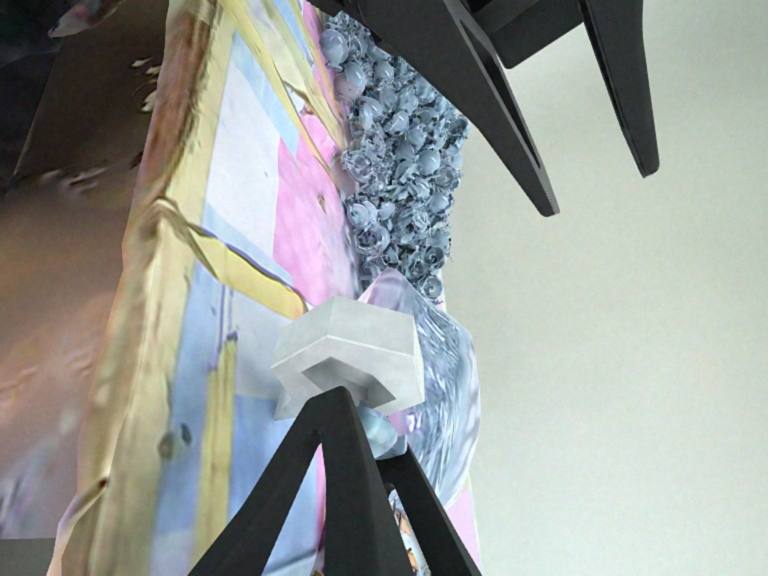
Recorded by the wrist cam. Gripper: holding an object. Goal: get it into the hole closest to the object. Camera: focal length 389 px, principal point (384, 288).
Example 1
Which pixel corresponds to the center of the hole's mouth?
(350, 386)
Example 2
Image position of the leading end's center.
(363, 402)
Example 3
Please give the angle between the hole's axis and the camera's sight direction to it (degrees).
59
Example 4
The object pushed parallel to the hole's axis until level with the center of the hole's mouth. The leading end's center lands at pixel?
(365, 384)
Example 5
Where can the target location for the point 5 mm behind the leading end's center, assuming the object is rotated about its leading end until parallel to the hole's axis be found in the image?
(362, 415)
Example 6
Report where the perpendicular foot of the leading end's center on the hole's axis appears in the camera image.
(348, 404)
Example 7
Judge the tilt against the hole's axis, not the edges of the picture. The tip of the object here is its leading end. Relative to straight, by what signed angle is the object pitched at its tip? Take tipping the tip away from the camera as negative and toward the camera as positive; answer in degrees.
-2°
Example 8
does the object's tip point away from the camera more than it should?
yes
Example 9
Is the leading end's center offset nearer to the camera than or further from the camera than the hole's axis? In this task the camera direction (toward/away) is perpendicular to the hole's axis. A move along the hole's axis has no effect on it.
Nearer
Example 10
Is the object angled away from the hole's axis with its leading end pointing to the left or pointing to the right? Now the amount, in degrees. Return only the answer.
2 degrees right
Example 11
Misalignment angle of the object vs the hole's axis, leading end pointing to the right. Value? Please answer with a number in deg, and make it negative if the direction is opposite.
2
